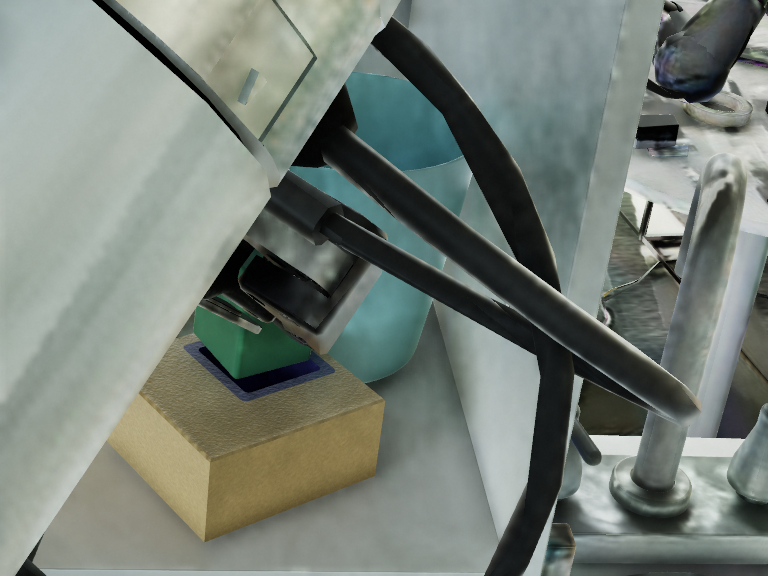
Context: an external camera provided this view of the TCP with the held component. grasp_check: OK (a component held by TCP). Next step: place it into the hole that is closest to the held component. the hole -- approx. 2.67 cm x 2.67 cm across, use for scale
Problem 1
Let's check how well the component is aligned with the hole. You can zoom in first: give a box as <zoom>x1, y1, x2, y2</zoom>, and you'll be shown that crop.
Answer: <zoom>140, 250, 370, 480</zoom>
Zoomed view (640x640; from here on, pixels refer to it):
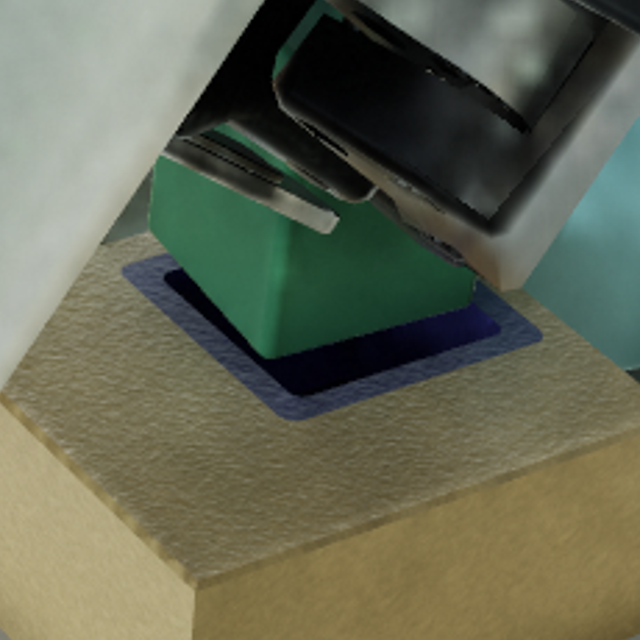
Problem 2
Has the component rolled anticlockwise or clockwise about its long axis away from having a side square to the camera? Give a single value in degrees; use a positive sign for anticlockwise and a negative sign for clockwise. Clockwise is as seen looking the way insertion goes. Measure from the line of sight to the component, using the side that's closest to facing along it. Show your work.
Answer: Across its leading end, its midline runs from (201, 296) to (412, 242)
Square to the camera, that would run from (186, 252) to (430, 285)
So it's rolled about 35° anticlockwise
Answer: 35
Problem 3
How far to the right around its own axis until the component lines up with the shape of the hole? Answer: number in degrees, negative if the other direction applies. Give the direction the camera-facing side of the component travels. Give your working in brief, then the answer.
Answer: Across its leading end, its midline runs from (201, 296) to (412, 242)
Matched to the hole, that would run from (205, 300) to (409, 238)
So it's rolled about 3° to the left
Answer: 3
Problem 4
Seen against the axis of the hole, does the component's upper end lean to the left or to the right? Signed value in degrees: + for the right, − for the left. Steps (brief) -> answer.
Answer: Leading end at (308, 269)
10 mm back along its center line: (319, 191)
If it were straight, that would be at (315, 188)
The difference has a component of 4.3 px to the right
At about 9.58 px/mm, that's 4.3 / 9.58 = 0.4 mm
Its upper end leans asin(0.4 / 10) = 2° that way, so its leading end points to the left
Answer: 2
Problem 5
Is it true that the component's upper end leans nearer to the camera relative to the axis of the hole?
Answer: Yes
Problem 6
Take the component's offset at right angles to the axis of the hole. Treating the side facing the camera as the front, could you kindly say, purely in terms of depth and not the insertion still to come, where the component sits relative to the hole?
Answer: Behind it
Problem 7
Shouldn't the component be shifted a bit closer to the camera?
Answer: Yes
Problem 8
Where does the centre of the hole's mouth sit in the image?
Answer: (331, 303)
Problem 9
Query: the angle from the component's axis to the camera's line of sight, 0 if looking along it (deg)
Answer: 55
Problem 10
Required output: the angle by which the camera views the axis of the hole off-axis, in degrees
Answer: 57
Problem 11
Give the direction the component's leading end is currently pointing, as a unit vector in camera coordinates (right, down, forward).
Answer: [-0.16, 0.83, 0.54]
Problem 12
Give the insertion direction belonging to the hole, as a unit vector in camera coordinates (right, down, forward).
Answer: [-0.11, 0.86, 0.49]
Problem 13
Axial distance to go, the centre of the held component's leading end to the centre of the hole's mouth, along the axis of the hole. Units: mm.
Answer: 3.1 mm
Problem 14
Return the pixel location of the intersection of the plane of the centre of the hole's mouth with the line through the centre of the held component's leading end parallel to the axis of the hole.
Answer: (306, 293)
